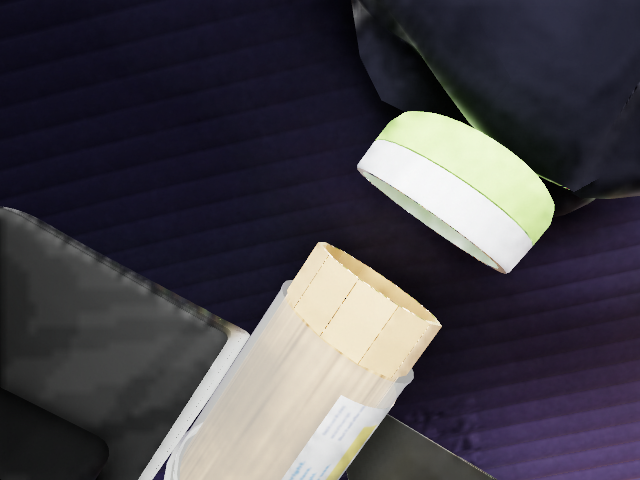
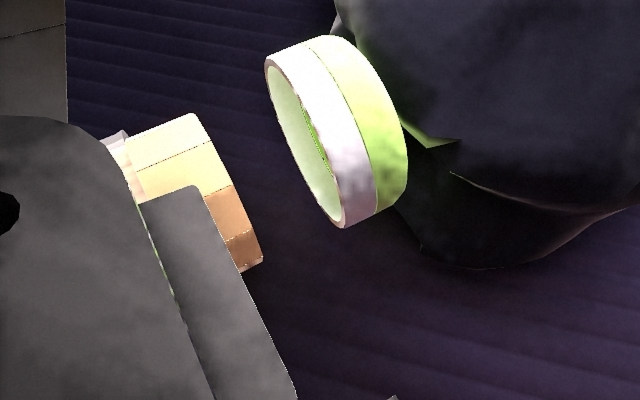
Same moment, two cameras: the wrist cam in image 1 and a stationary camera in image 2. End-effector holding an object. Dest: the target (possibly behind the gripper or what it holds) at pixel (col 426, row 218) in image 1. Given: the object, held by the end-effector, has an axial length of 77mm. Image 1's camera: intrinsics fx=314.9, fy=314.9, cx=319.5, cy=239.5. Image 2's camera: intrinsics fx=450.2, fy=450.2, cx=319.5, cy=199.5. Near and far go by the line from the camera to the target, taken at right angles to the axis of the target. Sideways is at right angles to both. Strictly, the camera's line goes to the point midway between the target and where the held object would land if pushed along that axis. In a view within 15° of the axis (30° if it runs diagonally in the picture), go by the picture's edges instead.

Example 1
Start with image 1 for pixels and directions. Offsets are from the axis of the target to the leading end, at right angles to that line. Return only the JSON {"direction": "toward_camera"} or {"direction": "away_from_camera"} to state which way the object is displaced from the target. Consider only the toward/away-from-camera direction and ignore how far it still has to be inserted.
{"direction": "away_from_camera"}
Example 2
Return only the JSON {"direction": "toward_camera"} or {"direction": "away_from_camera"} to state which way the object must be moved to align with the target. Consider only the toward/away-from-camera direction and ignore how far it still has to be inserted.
{"direction": "toward_camera"}
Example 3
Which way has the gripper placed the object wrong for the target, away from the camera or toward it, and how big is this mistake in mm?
Away from the camera, 2.1 mm.
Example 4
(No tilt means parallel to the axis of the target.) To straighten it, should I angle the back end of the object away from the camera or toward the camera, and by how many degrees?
Away from the camera, 3 degrees
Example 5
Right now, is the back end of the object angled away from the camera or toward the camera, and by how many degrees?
Toward the camera, 3 degrees
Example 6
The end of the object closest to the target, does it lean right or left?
It leans left.
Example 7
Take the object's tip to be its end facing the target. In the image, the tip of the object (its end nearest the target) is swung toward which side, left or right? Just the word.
left
